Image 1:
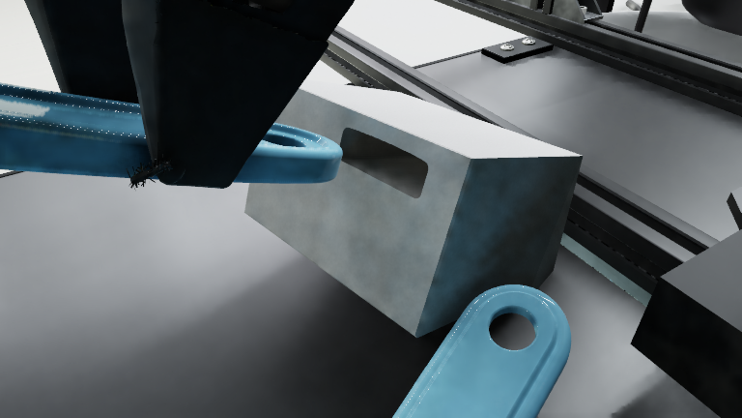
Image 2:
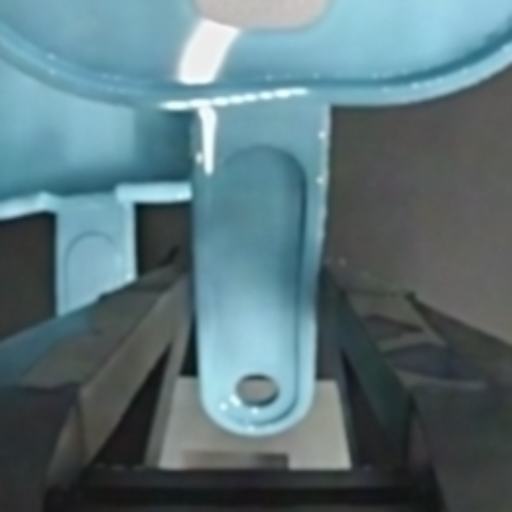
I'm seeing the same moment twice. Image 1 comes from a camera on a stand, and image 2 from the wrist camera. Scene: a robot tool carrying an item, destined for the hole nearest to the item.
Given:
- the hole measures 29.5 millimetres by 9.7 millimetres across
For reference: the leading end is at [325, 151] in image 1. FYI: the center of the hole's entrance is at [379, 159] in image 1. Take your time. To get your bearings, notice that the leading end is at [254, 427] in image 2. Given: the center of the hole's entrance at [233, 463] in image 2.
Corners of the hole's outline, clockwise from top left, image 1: [344, 123], [430, 161], [419, 200], [336, 158]
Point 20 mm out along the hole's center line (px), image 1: [319, 161]
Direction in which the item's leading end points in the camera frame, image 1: [0.66, -0.02, 0.75]
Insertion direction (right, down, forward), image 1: [0.67, -0.09, 0.73]
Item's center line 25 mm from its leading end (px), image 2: [256, 350]
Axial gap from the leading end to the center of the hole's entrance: 13 mm
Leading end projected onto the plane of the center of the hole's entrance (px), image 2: [254, 465]
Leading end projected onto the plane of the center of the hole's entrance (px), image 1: [364, 151]

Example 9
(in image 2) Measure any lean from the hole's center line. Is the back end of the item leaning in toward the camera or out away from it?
toward

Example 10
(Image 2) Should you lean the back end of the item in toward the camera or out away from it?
away

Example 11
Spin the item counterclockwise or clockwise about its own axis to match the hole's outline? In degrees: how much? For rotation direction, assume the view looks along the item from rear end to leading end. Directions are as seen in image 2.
1° clockwise

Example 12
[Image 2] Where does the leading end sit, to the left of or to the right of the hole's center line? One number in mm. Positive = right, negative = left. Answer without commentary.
+5

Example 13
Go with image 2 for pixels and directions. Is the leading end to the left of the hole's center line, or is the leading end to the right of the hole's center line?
Right
